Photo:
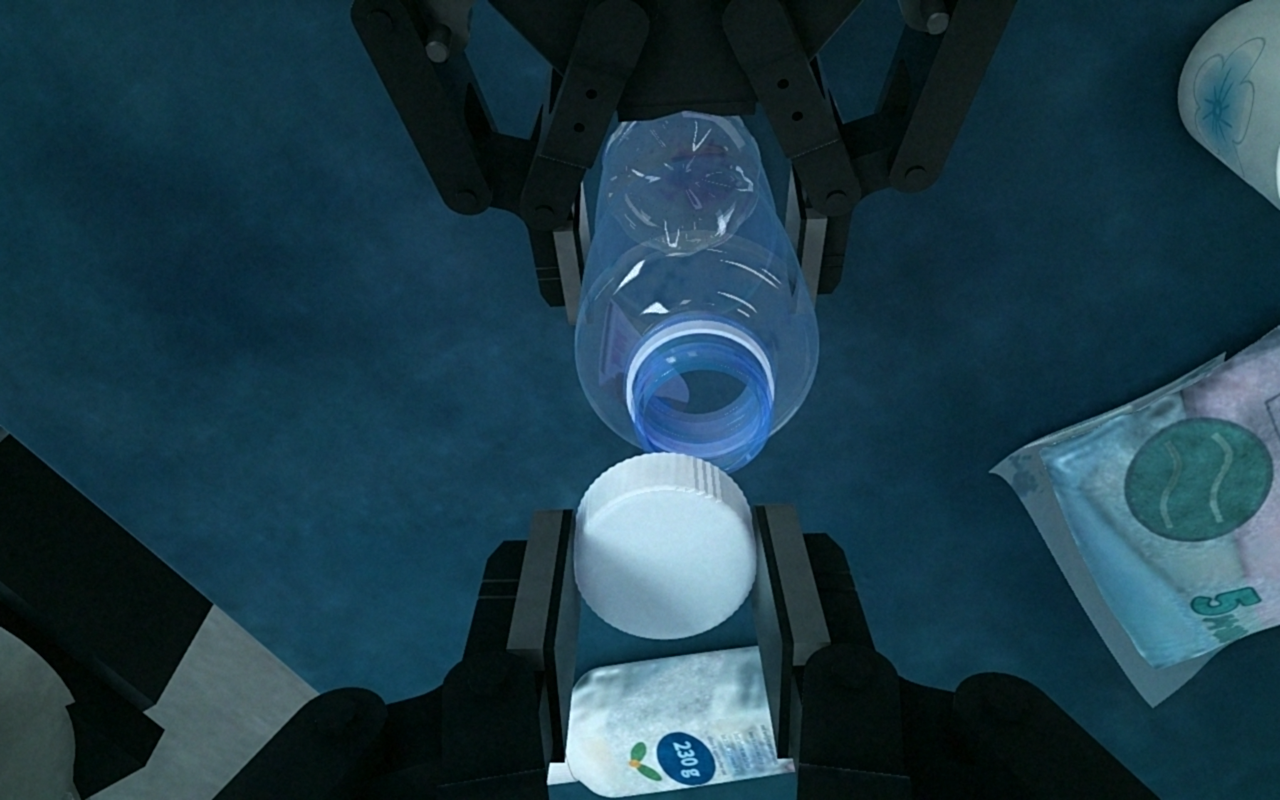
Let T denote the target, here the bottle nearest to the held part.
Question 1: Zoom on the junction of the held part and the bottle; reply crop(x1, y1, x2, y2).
crop(430, 230, 860, 660)
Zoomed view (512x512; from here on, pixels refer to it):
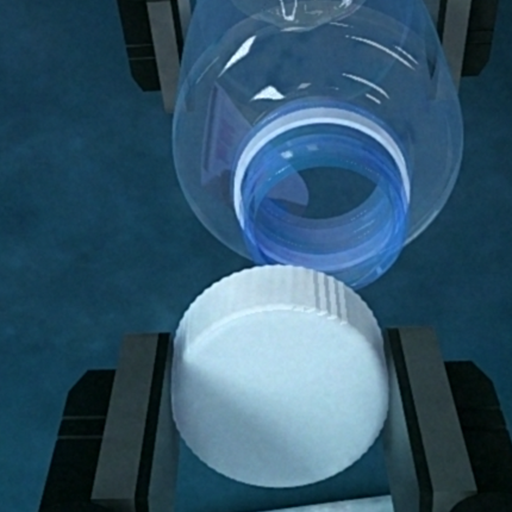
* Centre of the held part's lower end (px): (278, 356)
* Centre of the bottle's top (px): (324, 229)
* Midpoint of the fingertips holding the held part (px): (279, 408)
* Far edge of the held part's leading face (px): (284, 442)
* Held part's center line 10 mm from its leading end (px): (279, 395)
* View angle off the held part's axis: 33.1 deg
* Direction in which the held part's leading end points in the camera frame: [0.00, -0.43, 0.90]
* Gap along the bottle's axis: 30 mm
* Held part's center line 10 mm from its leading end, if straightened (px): (279, 399)
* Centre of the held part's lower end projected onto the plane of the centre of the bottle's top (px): (276, 251)
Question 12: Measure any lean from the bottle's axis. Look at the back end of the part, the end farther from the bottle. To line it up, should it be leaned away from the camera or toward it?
Away
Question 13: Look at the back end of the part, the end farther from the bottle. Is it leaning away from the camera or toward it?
Toward it
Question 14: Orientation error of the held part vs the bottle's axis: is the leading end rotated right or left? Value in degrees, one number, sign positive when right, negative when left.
-1.0
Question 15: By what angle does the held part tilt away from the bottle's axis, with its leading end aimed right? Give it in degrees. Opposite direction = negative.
-1.0
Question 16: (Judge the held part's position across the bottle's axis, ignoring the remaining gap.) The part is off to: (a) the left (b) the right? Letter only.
a
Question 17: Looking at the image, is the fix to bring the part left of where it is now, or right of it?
The fix is to bring it right.
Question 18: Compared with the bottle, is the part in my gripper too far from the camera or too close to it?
It's too far from the camera.
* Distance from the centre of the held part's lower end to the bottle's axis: 9 mm
